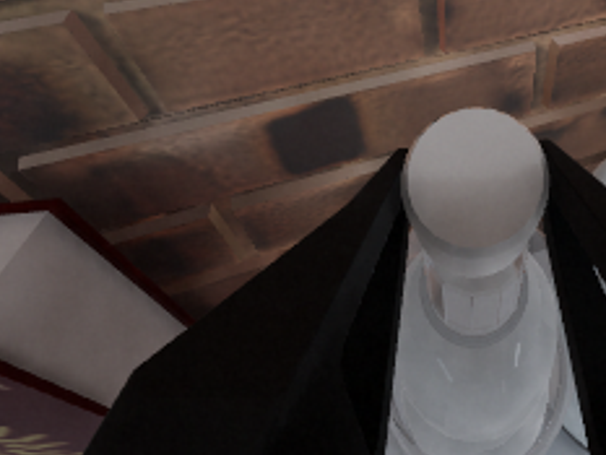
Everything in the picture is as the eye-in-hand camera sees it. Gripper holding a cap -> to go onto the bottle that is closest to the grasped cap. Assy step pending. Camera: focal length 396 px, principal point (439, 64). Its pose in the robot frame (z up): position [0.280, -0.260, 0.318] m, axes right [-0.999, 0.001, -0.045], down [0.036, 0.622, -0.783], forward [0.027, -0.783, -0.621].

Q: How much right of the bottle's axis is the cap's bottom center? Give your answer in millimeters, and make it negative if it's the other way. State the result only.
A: -0.3
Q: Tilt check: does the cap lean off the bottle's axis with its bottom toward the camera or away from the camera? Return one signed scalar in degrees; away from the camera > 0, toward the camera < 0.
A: 17.1
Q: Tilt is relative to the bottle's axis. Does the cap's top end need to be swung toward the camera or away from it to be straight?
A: The top end needs to be swung away from the camera.
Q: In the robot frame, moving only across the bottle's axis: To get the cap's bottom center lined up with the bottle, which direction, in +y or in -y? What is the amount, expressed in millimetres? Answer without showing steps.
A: +y, 6.0 mm
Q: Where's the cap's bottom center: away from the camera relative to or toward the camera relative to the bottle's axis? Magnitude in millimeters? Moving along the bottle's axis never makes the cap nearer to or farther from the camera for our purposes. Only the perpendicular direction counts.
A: away, 6.0 mm
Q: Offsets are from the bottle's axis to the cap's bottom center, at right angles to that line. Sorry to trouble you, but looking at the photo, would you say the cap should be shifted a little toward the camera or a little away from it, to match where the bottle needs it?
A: toward
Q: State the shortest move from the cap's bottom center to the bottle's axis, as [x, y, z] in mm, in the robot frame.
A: [0.2, 6.0, 0.0]
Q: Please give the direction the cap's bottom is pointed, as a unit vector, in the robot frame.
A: [-0.02, -0.29, -0.96]
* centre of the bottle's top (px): (473, 240)
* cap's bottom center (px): (473, 206)
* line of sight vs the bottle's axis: 27.7°
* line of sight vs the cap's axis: 14.8°
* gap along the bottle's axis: 8.4 mm
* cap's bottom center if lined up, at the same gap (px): (473, 225)
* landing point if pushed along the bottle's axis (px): (473, 221)
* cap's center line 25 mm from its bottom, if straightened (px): (474, 151)
